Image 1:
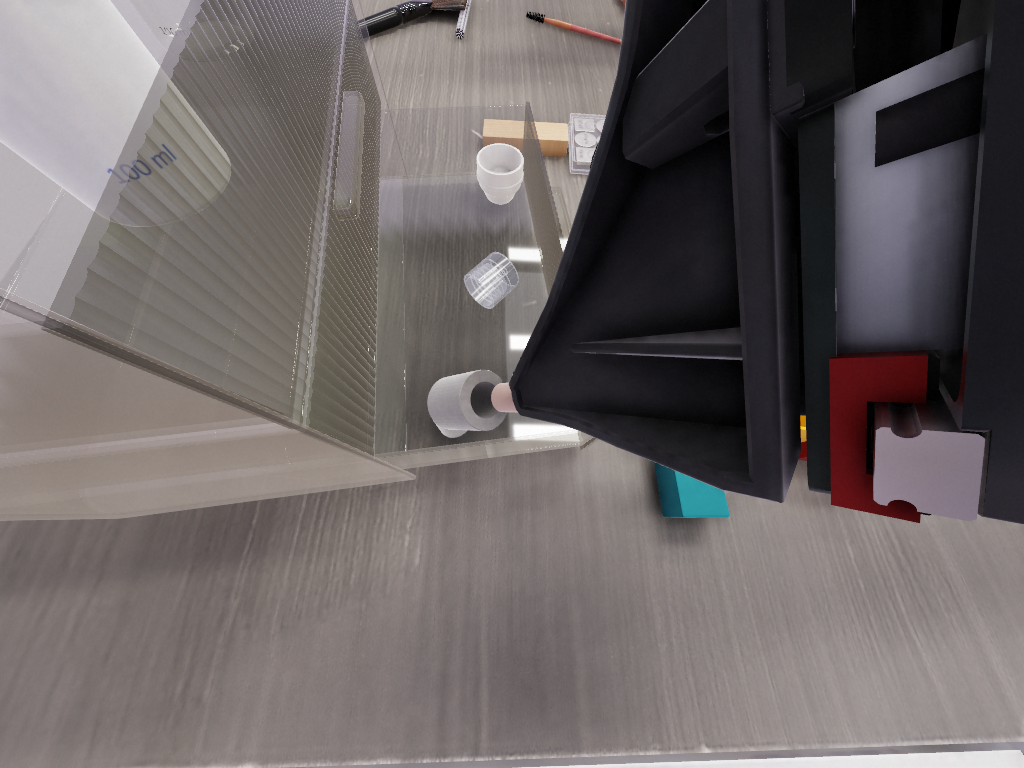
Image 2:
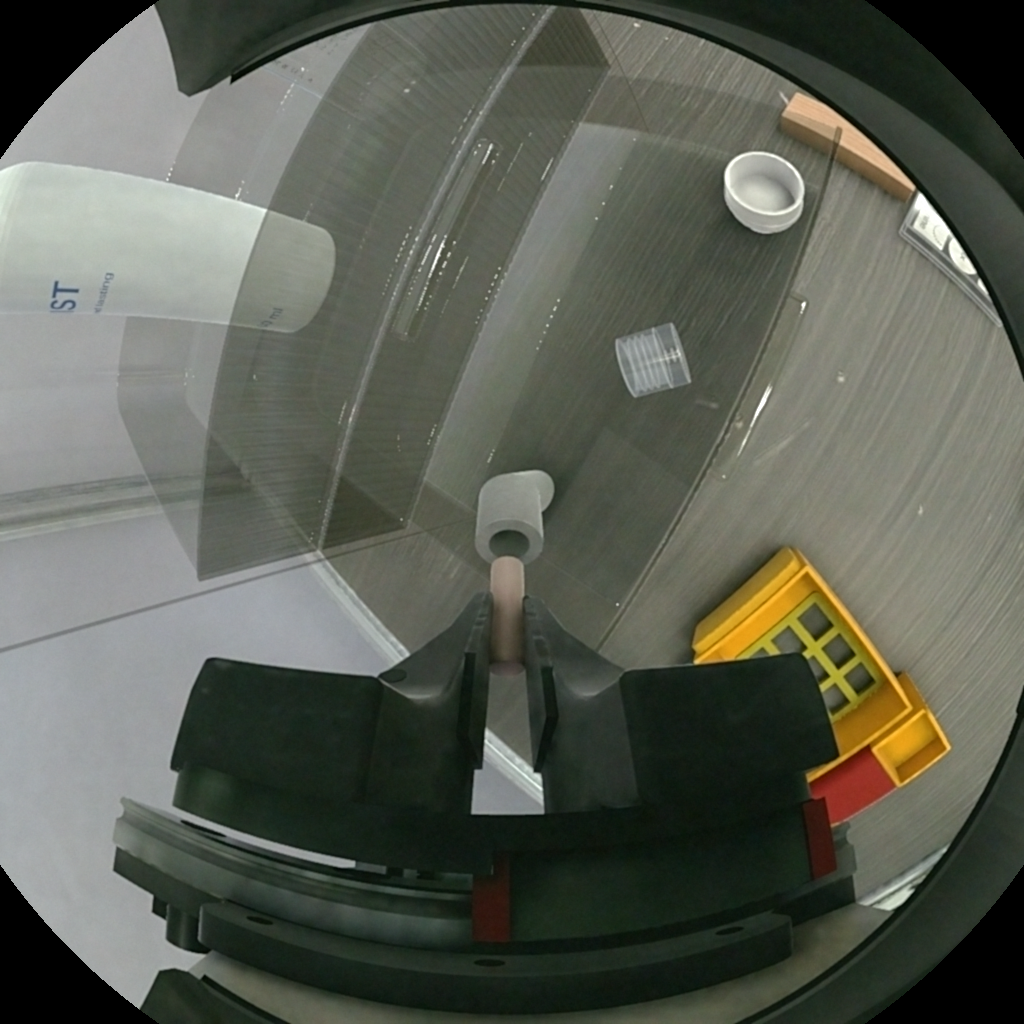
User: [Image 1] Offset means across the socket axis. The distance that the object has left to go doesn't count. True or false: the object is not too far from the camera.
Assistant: True
